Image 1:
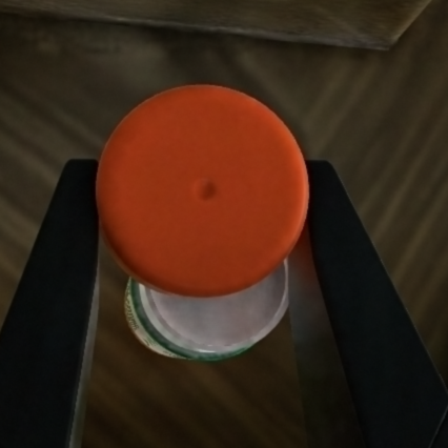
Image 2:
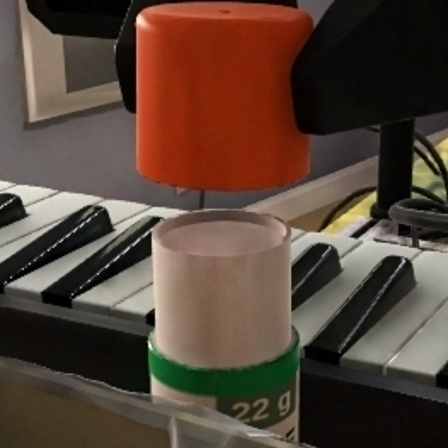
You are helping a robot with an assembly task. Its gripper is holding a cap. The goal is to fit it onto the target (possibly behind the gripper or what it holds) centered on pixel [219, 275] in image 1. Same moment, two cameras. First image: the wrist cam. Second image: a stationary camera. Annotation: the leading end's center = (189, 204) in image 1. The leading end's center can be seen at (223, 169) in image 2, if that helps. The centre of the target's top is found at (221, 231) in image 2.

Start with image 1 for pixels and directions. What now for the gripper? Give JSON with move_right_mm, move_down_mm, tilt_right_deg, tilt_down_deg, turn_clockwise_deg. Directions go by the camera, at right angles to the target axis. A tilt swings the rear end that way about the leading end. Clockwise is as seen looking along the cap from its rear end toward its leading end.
{"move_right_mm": 5.6, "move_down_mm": 8.9, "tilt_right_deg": 0, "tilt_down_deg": -3, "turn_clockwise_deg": 0}
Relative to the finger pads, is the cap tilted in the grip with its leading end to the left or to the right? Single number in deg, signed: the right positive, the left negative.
0
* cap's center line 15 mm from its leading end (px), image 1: (198, 195)
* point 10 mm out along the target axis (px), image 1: (226, 270)
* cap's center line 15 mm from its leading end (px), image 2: (224, 69)
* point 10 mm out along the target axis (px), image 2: (220, 172)
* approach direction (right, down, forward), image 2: [0.01, 0.91, 0.40]
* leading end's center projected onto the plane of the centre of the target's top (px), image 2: (225, 254)
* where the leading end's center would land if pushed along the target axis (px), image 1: (182, 216)
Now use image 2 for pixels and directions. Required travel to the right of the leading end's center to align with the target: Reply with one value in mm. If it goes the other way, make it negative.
0
